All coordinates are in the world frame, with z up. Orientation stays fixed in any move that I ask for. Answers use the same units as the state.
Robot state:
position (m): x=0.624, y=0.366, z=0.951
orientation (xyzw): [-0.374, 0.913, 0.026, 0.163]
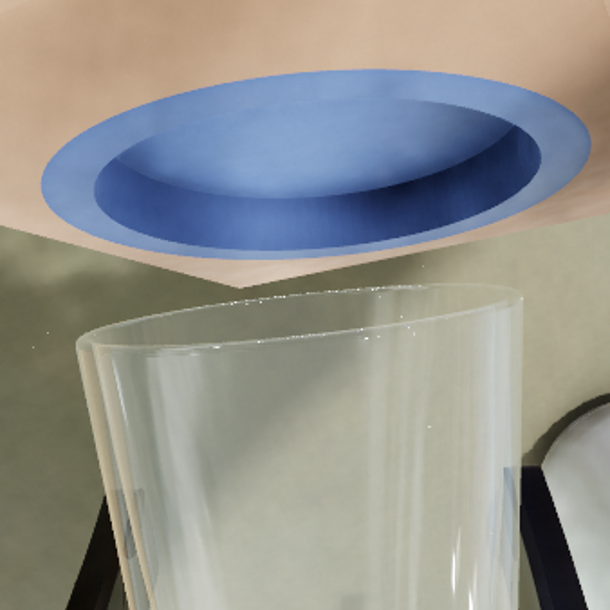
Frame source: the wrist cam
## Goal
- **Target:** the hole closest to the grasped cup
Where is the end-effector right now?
x=0.624, y=0.366, z=0.951
